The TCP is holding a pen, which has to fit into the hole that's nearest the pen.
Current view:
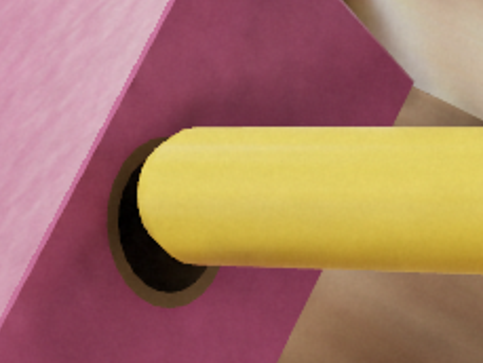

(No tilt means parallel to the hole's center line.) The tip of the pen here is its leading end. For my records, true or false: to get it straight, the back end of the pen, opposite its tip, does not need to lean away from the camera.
True
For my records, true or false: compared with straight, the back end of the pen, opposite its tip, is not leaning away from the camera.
False
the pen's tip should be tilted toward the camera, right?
no
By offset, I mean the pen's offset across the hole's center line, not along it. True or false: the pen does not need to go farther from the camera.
False
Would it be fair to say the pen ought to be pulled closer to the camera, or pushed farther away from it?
pushed
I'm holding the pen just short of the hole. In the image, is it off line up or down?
up
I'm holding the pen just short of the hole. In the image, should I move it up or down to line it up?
down
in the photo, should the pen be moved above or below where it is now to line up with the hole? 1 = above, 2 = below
2
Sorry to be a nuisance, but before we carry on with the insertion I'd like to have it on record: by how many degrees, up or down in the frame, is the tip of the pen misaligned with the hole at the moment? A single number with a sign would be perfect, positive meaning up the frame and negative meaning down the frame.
+3°
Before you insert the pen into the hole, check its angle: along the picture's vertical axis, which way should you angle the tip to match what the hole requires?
Down
